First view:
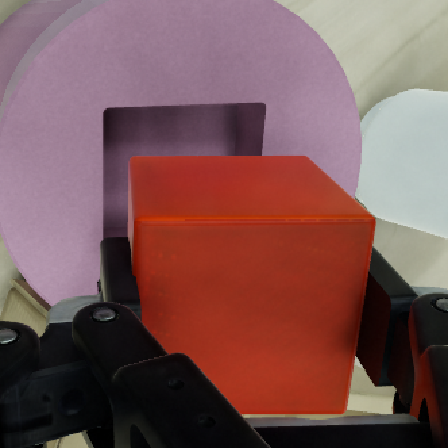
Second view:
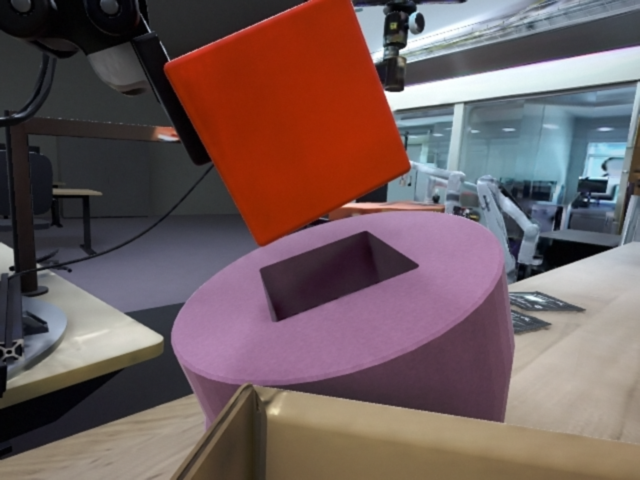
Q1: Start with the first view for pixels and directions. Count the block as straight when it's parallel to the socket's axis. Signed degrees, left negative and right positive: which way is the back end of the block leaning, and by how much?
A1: -8°
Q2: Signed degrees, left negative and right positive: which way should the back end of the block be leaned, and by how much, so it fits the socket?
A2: +8°
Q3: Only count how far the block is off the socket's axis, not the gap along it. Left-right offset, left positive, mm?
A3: -3.0 mm
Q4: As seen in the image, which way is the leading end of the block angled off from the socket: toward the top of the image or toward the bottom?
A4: bottom
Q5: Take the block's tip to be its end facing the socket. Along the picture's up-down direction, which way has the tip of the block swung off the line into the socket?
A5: Downward
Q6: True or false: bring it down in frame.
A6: False
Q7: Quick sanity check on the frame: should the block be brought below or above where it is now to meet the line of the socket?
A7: Above
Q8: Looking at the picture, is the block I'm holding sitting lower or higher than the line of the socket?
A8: lower
